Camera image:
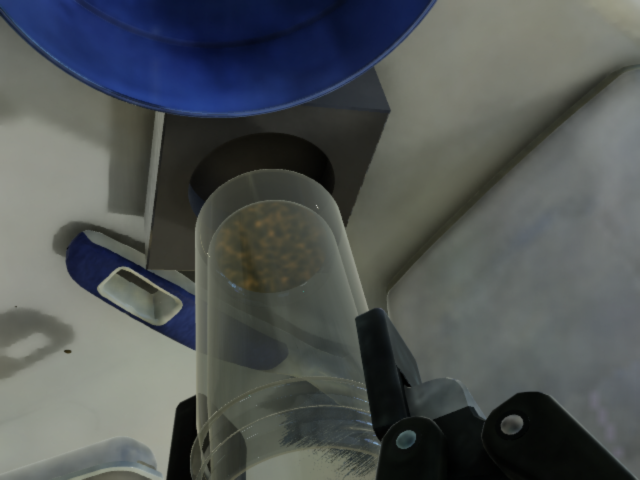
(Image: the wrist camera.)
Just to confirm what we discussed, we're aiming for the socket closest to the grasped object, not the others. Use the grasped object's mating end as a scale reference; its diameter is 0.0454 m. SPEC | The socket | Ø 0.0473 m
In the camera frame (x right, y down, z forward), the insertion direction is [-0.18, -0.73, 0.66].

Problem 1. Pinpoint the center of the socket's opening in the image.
[262, 189]
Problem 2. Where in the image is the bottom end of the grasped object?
[268, 229]
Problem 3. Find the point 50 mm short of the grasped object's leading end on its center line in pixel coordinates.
[285, 338]
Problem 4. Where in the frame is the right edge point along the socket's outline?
[334, 176]
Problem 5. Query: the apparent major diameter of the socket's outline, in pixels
147 px
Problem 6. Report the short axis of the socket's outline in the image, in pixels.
105 px
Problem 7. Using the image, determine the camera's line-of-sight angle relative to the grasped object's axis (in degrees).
35 degrees
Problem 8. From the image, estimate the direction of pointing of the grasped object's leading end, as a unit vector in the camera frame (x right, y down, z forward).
[-0.14, -0.57, 0.81]
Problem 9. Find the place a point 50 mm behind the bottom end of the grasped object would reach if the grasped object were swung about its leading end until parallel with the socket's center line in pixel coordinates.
[294, 364]
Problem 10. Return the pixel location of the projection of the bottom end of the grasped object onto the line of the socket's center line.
[268, 223]
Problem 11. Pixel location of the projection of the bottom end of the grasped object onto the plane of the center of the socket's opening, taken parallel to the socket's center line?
[262, 195]
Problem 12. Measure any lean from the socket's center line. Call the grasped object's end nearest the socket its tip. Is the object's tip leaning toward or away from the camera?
It's leaning away from the camera.
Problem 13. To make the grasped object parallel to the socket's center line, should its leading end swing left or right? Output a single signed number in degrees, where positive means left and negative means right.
1
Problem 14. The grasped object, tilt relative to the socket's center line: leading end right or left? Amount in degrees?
Right, 1 degree
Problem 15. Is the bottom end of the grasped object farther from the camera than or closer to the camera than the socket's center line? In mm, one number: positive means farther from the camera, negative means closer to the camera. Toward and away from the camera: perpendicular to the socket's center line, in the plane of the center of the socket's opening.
2.5
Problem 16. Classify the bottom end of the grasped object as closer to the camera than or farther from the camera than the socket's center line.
Farther
